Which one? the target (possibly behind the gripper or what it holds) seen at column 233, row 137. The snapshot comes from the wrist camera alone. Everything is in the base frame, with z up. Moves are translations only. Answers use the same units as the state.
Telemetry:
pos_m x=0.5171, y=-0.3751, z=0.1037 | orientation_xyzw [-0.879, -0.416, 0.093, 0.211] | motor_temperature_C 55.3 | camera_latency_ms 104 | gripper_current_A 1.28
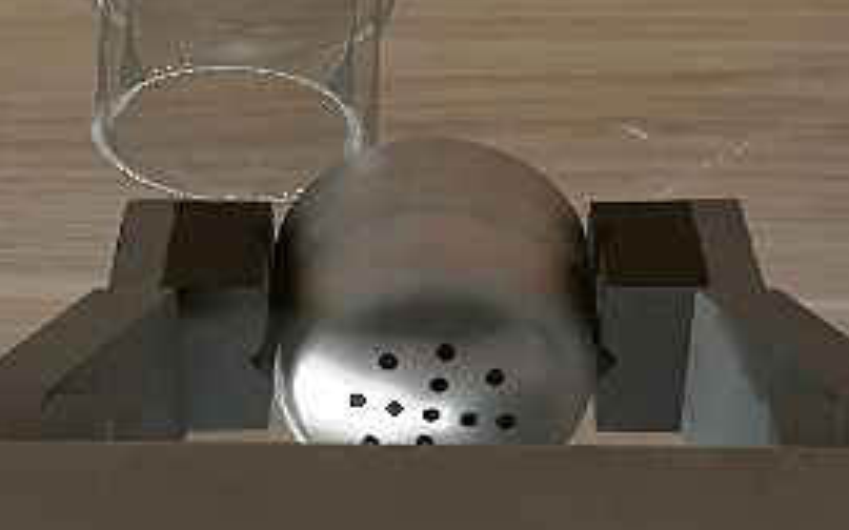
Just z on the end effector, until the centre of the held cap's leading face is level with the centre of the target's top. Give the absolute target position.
x=0.5171, y=-0.3751, z=0.0907
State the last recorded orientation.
[-0.879, -0.416, 0.093, 0.211]
